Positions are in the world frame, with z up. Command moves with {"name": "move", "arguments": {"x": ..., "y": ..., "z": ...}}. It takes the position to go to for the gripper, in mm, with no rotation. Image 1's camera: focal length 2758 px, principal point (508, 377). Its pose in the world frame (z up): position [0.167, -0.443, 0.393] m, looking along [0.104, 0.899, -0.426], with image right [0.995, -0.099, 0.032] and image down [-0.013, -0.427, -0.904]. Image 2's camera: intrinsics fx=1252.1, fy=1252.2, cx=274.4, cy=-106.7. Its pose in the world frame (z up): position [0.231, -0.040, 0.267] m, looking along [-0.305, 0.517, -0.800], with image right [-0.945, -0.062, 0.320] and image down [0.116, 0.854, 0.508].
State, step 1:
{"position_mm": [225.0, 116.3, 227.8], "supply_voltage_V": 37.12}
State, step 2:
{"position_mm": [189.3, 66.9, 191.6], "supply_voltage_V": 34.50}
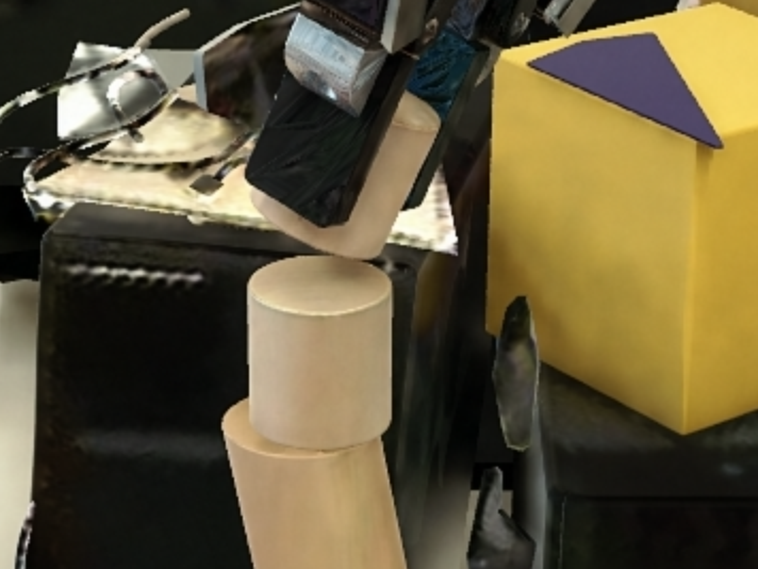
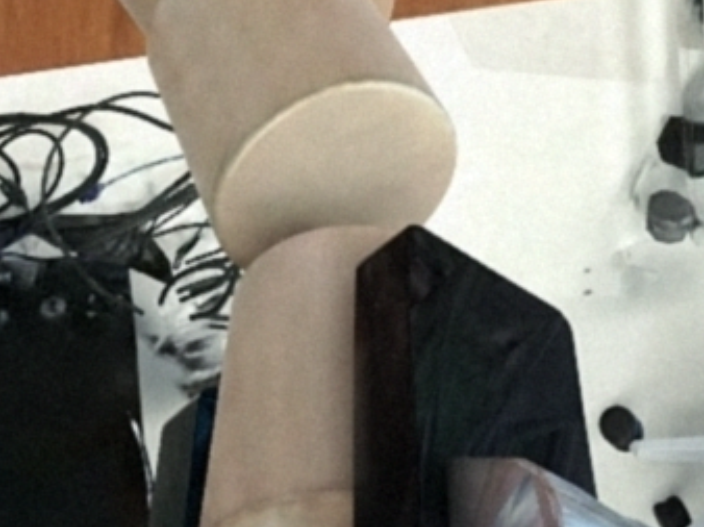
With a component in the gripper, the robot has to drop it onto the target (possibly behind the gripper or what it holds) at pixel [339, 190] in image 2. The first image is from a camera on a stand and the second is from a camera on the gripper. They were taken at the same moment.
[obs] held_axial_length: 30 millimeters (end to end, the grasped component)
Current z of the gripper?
191.6
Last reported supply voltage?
34.50 V
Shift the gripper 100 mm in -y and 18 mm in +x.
{"name": "move", "arguments": {"x": 207.3, "y": -33.1, "z": 191.6}}
